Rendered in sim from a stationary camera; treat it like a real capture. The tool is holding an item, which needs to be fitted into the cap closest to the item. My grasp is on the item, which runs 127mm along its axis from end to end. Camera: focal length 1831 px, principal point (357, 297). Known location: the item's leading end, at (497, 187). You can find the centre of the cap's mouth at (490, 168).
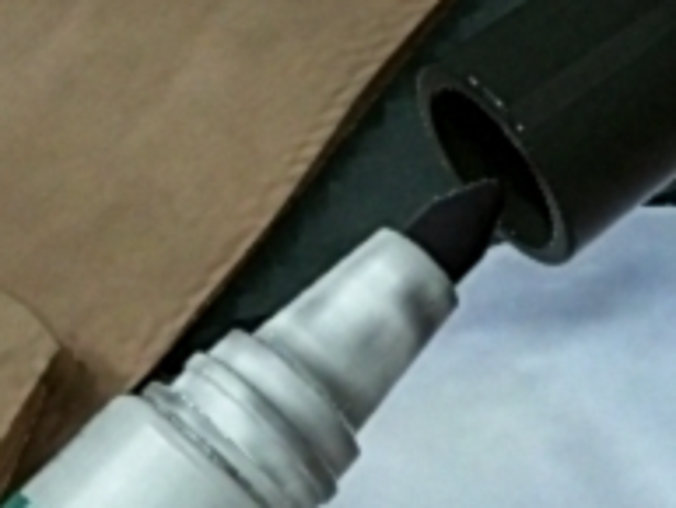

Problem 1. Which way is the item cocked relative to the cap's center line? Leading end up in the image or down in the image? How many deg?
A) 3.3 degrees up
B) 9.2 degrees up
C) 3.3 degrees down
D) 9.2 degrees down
B

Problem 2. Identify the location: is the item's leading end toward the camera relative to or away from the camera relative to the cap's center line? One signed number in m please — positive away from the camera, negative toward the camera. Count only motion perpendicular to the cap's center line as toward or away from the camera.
-0.003

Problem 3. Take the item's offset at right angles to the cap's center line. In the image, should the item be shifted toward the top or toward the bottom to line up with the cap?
Toward the top

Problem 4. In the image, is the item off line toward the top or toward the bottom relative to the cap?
Toward the bottom
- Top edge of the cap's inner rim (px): (435, 92)
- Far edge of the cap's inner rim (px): (466, 186)
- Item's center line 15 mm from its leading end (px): (340, 348)
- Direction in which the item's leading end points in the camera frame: [0.68, -0.69, 0.22]
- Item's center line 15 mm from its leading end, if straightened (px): (316, 319)
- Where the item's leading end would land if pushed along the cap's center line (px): (515, 175)
